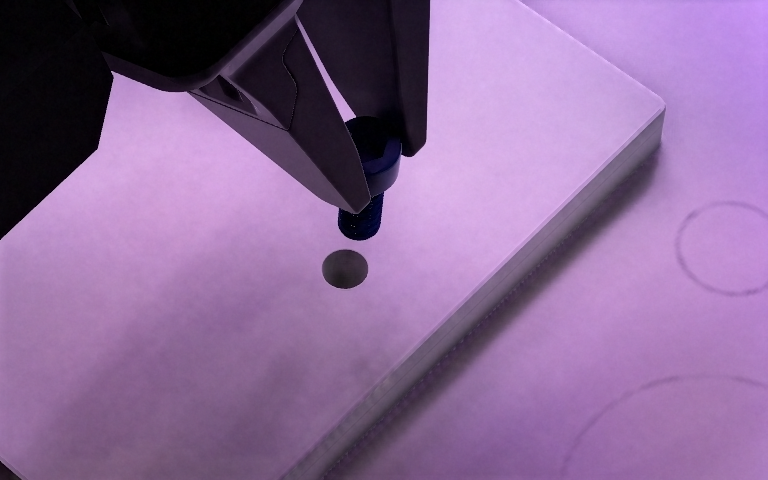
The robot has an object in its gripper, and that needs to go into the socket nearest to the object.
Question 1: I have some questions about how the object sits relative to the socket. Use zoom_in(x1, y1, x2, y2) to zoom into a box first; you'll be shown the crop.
zoom_in(240, 60, 520, 340)
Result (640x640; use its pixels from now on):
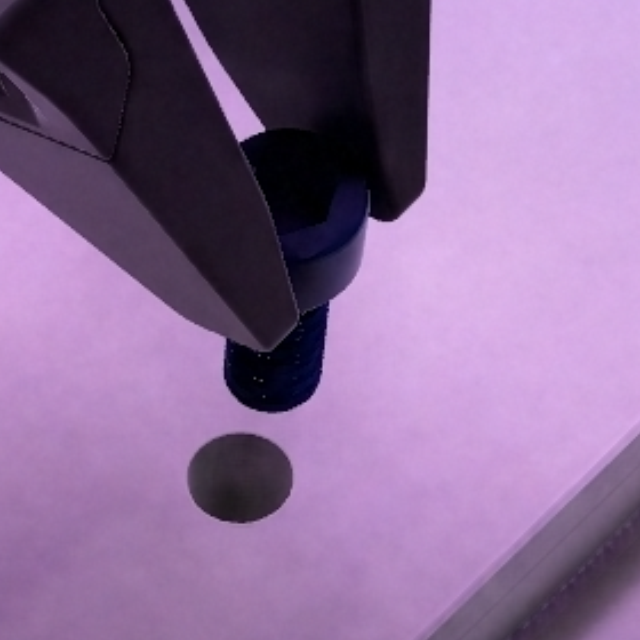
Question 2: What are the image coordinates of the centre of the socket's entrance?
x=239, y=477
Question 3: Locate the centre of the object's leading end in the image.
x=272, y=373
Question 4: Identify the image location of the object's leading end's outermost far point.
x=271, y=330
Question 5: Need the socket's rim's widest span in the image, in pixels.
105 px
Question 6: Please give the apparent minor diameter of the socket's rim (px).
87 px
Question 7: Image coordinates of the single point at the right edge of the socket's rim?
x=292, y=476
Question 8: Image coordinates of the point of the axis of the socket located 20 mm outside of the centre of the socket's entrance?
x=236, y=347
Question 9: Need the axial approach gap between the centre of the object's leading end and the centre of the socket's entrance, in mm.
18.3 mm
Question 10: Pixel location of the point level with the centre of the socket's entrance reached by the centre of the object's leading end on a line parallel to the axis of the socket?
x=274, y=491
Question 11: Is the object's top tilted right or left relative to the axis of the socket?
right
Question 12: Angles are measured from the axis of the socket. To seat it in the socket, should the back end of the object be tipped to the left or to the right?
left
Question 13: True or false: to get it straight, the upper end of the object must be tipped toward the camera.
False
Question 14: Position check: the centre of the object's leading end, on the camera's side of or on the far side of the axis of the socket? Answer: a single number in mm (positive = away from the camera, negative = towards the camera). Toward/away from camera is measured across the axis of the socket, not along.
-1.5
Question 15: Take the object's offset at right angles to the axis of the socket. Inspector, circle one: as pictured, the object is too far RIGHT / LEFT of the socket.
Right
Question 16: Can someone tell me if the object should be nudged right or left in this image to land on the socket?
It should be nudged left.
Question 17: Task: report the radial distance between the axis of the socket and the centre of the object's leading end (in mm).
3.3 mm
